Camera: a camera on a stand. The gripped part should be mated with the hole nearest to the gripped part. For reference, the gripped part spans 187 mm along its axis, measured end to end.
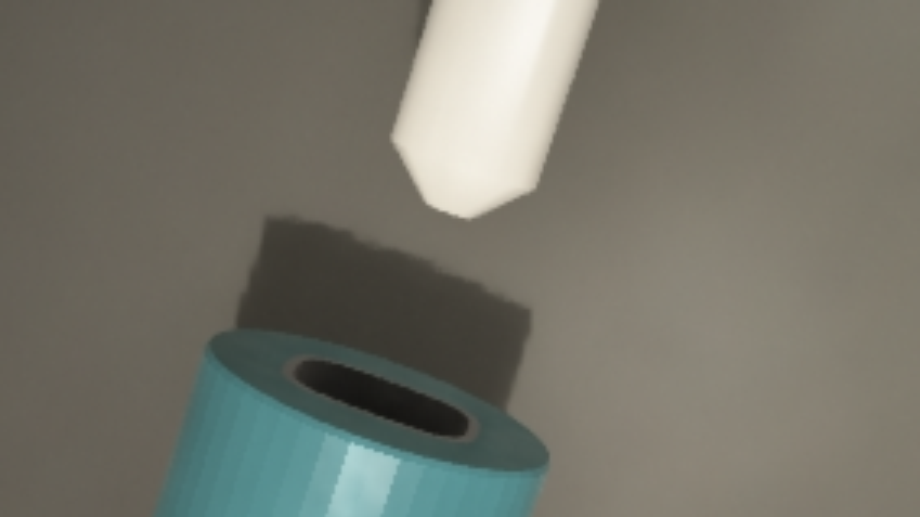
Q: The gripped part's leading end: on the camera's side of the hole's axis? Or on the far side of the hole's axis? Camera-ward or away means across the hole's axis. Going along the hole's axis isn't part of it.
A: Camera's side
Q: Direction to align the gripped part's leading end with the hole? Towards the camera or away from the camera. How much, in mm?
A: 5.2 mm away
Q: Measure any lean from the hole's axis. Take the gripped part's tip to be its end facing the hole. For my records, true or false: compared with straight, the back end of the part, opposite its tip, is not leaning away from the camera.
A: True
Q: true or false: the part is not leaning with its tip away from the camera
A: false
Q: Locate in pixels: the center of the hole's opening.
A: [383, 397]
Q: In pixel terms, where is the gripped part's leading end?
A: [449, 208]
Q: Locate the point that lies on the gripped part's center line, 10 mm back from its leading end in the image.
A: [488, 87]
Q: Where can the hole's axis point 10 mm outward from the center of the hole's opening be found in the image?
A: [420, 288]
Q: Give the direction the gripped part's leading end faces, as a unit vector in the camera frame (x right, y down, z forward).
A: [-0.34, 0.88, 0.33]
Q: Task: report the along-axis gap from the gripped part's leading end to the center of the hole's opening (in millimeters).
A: 17.7
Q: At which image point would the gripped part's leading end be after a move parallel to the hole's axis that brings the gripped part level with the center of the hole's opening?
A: [380, 411]
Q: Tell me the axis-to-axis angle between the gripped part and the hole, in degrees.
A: 3
